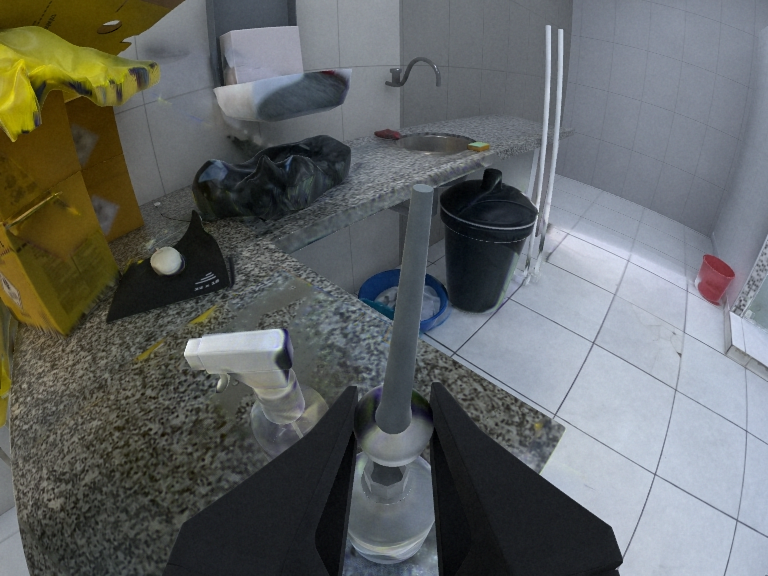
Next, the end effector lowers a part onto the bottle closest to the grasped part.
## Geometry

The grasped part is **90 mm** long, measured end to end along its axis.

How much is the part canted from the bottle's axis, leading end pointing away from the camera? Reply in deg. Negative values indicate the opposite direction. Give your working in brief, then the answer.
If it were straight, the part would be seen about 28° from end-on
It's seen about 11° from end-on
Its top leans 28 - 11 = 17° closer to the camera, so its leading end points farther from the camera
Answer: +17
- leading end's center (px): [393, 432]
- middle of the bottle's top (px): [386, 468]
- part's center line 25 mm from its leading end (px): [393, 415]
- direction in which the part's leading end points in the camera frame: [0.02, 0.58, 0.82]
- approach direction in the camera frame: [0.01, 0.79, 0.61]
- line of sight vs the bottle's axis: 22°
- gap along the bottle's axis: 34.7 mm
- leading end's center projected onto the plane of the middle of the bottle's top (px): [392, 468]
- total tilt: 17°
